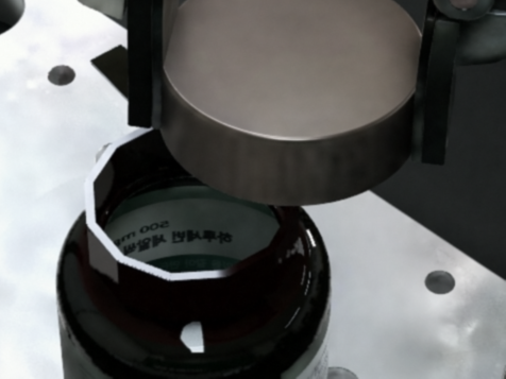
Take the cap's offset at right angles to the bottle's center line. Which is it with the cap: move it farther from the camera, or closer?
Move it farther from the camera, 10 mm.
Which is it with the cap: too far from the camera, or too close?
Too close to the camera, 10 mm.
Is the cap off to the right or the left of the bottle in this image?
The right
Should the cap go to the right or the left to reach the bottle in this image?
The left
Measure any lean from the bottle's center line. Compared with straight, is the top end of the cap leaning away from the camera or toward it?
Away
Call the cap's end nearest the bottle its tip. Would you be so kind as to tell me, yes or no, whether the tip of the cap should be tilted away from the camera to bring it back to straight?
Yes
